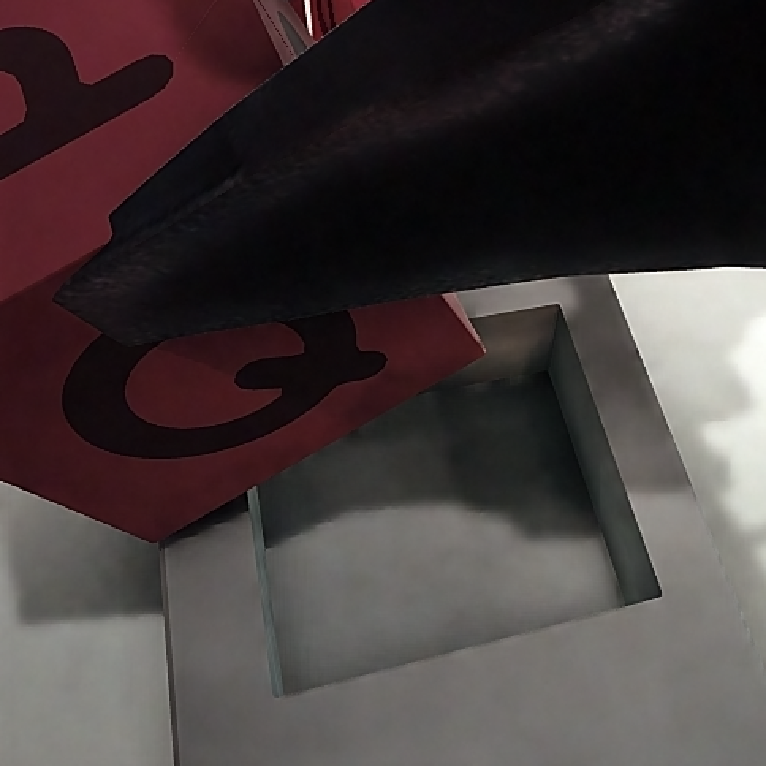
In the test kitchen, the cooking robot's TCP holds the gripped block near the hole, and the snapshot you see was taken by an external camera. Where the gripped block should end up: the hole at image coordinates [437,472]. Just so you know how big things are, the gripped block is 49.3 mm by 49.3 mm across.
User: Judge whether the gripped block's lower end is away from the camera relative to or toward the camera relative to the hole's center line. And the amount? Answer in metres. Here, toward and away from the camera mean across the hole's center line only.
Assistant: Away, 0.024 m
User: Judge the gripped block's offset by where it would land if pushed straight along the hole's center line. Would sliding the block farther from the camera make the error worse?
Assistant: Yes
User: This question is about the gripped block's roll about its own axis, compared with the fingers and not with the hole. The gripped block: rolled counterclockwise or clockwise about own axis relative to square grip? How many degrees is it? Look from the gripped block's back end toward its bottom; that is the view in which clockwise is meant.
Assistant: Clockwise, 1 deg
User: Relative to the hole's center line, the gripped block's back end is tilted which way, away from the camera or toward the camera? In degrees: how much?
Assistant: Toward, 5 deg
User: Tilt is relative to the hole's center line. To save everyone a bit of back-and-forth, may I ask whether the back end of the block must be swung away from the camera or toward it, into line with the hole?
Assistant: Away
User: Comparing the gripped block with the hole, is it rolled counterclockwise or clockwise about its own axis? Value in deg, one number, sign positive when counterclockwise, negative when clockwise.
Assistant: 9
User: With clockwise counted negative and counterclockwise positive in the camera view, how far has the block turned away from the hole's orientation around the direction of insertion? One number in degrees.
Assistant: +9°
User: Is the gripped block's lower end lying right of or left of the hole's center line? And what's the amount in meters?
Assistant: Left, 0.021 m
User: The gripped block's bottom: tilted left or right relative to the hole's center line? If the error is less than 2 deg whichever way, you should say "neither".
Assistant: Right
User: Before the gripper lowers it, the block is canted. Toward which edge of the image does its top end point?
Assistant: Left
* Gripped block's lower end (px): (268, 308)
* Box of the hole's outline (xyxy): [230, 303, 663, 699]
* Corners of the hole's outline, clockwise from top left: (230, 358), (559, 303), (663, 596), (273, 699)
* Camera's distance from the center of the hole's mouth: 14.8 cm
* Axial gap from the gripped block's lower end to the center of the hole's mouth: 0.011 m
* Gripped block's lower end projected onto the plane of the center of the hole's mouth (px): (277, 353)
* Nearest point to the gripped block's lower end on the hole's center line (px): (438, 432)
